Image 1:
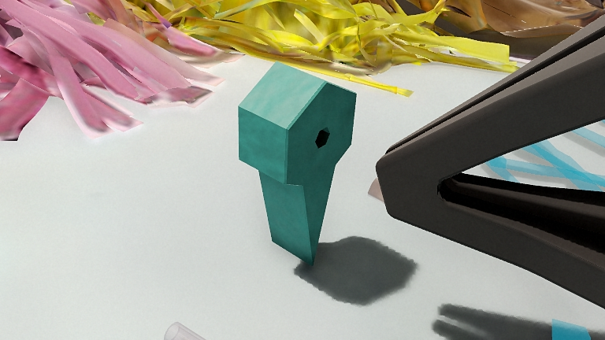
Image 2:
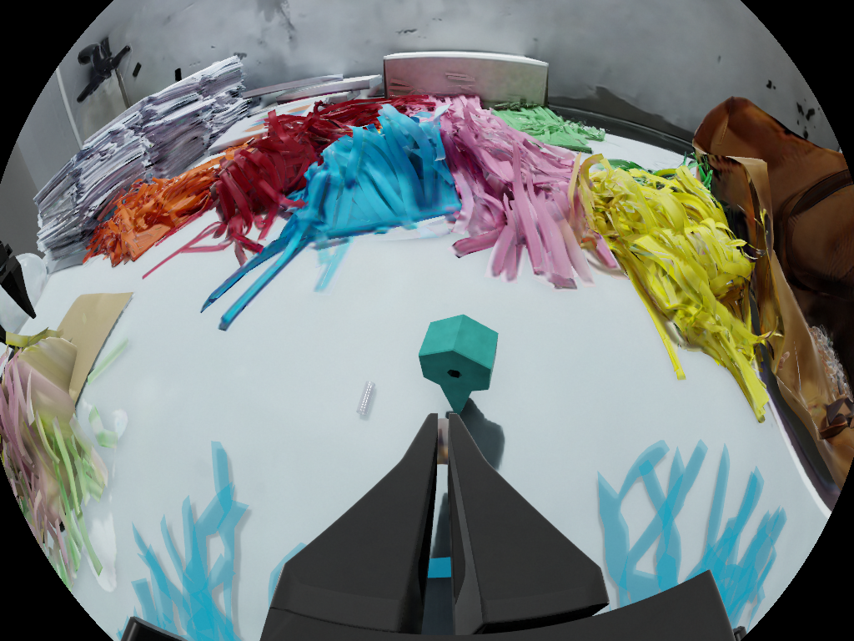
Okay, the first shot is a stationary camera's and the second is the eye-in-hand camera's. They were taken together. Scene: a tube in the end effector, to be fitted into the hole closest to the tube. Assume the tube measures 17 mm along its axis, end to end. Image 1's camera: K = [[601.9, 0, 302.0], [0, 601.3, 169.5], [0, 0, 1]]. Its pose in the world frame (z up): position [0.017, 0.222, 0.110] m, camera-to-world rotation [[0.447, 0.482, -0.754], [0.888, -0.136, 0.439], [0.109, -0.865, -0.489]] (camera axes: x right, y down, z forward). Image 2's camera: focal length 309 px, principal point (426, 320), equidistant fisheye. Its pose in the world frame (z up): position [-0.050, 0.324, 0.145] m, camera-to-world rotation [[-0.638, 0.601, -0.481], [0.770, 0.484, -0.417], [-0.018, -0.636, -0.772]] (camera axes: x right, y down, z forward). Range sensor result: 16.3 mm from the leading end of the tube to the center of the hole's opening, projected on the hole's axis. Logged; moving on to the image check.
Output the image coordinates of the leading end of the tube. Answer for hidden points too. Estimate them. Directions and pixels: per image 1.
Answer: (371, 186)
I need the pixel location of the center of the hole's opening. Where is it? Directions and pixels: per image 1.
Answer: (322, 137)
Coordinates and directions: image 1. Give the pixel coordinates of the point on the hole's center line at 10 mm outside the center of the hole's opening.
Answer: (354, 152)
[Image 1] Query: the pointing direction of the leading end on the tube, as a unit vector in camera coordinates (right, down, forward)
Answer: [-0.86, -0.44, 0.25]
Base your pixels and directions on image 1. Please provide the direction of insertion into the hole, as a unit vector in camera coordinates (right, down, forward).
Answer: [-0.76, -0.39, 0.52]
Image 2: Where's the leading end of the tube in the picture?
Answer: (443, 419)
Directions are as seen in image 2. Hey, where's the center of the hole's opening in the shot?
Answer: (454, 373)
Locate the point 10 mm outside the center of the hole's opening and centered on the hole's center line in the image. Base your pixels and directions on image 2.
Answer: (447, 396)
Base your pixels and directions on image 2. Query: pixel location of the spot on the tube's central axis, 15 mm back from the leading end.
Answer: (442, 459)
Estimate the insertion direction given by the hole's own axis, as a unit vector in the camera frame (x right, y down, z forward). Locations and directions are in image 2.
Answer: [0.29, -0.74, 0.60]
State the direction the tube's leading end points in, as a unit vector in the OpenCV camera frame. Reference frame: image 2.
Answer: [0.04, -0.87, 0.50]
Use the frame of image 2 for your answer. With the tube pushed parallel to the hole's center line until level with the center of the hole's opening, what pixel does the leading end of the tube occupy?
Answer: (454, 382)
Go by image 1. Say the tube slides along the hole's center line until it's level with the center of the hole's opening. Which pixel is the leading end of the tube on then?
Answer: (320, 160)
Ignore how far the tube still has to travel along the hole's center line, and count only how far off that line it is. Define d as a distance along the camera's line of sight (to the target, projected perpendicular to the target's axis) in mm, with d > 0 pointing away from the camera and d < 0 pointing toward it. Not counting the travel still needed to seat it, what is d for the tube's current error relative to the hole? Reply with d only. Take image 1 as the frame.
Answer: 4
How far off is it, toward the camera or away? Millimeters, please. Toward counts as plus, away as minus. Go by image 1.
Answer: -4 mm
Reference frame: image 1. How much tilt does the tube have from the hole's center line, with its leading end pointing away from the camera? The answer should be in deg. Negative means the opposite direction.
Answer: -17
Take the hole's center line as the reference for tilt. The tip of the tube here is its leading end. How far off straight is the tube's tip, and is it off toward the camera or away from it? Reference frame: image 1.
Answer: 17°, toward the camera
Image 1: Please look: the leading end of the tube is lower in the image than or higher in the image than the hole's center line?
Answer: Lower
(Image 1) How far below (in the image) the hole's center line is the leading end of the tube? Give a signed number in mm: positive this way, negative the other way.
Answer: 6
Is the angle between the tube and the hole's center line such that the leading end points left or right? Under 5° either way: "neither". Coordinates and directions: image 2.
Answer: Left
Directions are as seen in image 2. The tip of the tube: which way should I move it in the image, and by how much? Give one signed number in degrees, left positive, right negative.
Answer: -15°
